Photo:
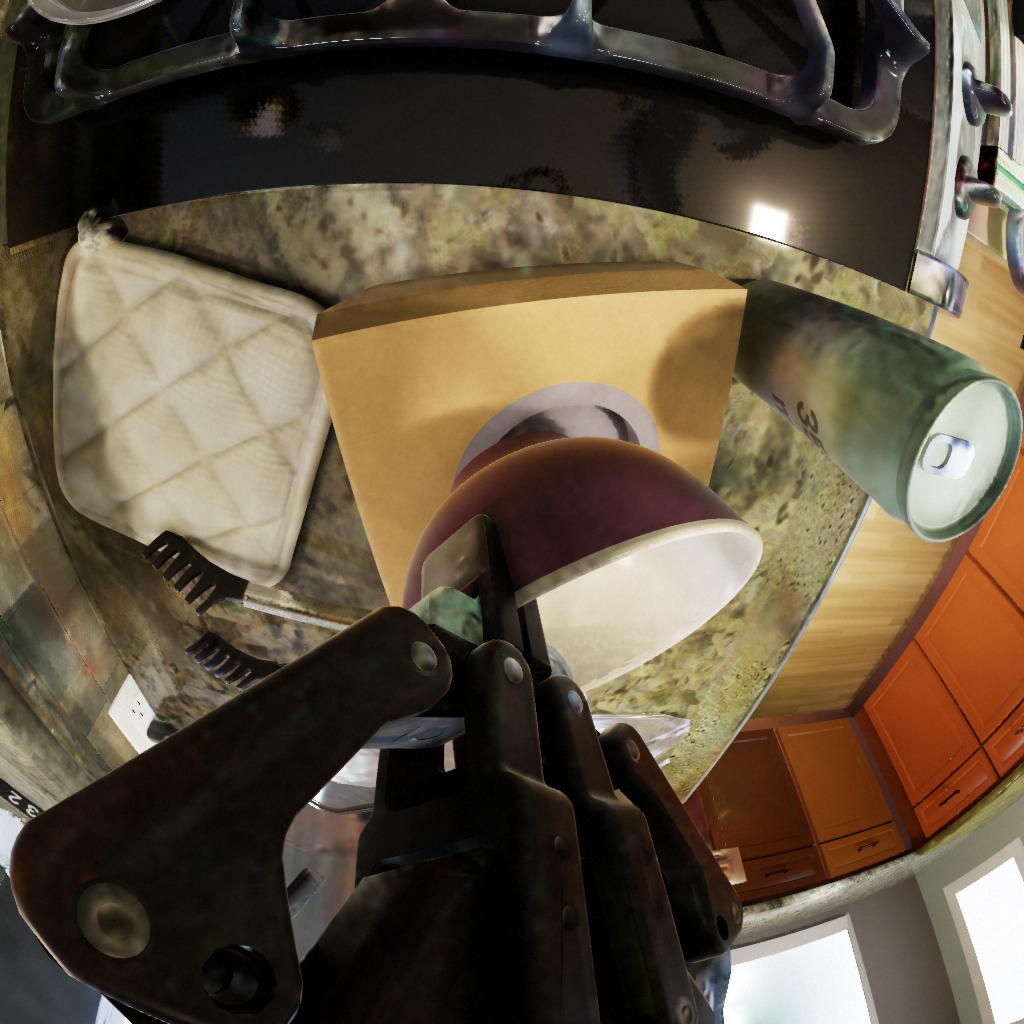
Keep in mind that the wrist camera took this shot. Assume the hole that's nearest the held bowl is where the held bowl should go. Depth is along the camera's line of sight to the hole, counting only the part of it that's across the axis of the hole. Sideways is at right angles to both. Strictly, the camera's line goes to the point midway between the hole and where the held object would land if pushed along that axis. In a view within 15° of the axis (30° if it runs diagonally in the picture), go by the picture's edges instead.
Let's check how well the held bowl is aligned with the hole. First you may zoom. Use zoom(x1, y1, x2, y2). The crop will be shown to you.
zoom(200, 220, 690, 710)
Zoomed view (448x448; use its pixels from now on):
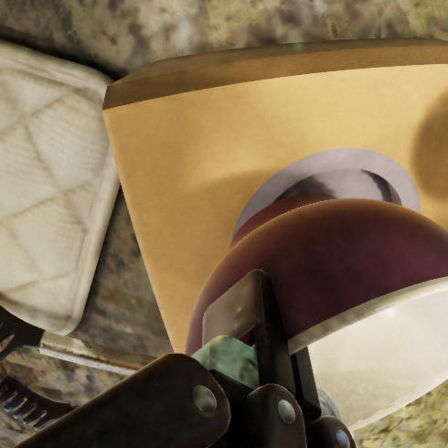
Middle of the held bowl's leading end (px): (291, 242)
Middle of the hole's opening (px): (331, 240)
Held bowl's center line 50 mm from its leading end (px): (344, 352)
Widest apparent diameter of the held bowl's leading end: 133 px
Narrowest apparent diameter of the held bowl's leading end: 78 px
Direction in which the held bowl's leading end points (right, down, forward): [-0.35, -0.76, 0.54]
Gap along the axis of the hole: 8.9 mm
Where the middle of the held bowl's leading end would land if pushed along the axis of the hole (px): (284, 229)
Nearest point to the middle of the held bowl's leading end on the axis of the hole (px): (338, 252)

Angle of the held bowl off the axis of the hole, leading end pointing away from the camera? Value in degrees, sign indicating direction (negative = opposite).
-14

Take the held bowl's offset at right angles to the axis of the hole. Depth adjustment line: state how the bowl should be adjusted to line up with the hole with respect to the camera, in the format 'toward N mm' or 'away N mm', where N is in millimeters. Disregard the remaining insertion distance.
away 17.7 mm

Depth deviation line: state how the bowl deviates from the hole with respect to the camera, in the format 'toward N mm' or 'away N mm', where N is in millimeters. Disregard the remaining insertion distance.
toward 17.7 mm
